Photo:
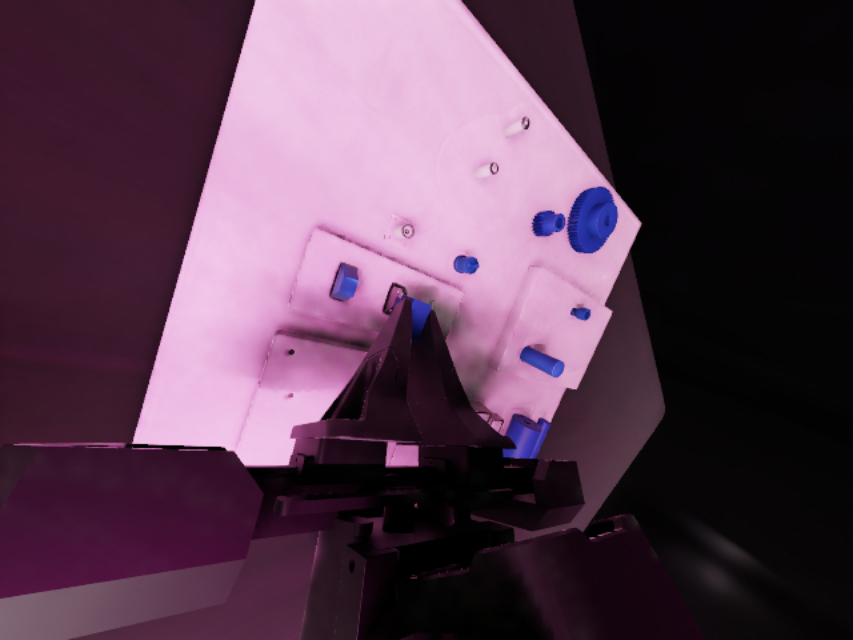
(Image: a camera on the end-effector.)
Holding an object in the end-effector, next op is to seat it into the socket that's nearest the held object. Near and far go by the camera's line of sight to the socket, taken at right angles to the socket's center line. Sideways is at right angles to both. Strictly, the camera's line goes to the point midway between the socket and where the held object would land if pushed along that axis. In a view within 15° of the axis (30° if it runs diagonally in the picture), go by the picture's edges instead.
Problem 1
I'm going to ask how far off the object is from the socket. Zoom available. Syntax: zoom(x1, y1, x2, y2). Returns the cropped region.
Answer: zoom(310, 250, 450, 390)
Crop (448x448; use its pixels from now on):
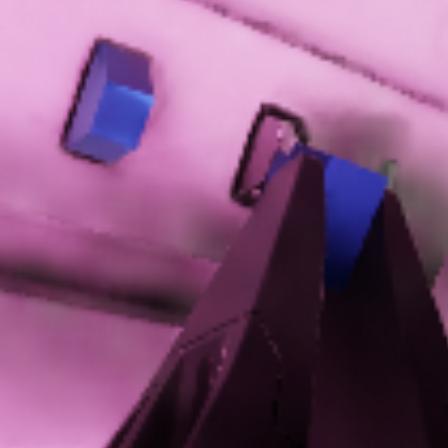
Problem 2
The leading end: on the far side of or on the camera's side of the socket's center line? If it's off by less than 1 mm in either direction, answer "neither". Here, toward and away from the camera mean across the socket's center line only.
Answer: camera's side
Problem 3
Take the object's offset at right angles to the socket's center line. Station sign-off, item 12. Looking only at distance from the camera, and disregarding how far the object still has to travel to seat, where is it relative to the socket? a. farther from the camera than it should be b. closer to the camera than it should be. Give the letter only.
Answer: b
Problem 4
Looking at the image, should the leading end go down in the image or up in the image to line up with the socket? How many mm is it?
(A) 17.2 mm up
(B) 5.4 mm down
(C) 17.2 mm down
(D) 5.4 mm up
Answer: D
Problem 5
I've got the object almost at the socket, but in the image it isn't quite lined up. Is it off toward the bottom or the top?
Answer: bottom
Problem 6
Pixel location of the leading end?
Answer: (277, 195)
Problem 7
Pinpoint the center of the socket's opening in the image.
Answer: (272, 161)
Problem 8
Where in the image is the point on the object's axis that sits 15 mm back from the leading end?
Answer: (309, 211)
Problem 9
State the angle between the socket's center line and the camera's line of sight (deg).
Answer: 24
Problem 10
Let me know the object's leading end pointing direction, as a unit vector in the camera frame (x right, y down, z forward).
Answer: [-0.48, -0.22, 0.85]
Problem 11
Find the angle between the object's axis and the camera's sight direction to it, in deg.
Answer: 25
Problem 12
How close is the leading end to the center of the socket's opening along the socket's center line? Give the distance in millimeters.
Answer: 19.4 mm
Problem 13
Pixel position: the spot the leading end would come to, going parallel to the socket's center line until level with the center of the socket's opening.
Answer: (245, 174)
